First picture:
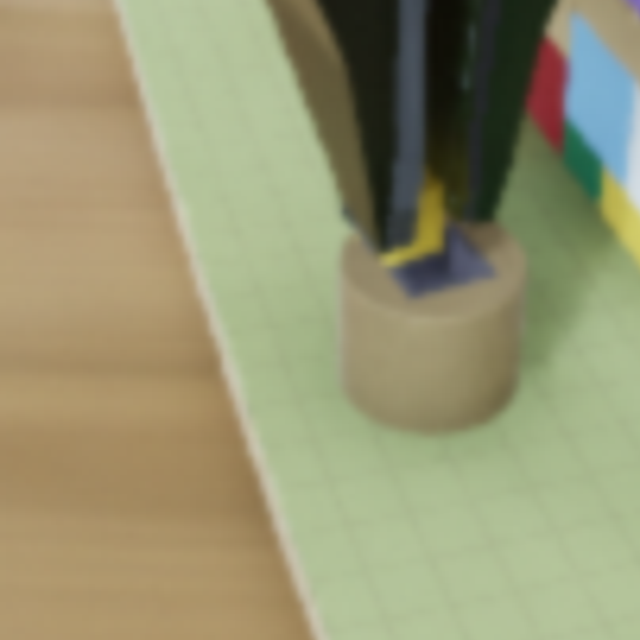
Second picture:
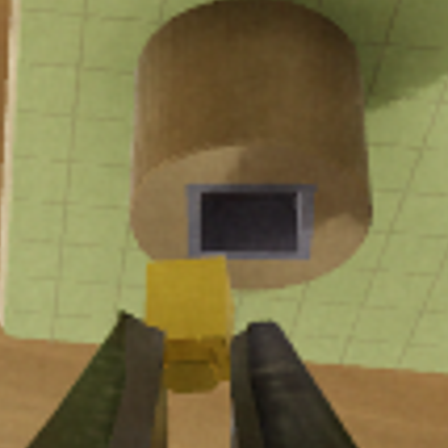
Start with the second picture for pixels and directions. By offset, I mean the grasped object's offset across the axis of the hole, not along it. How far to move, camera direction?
2.0 mm toward the camera.

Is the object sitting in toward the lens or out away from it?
out

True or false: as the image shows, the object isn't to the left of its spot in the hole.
False
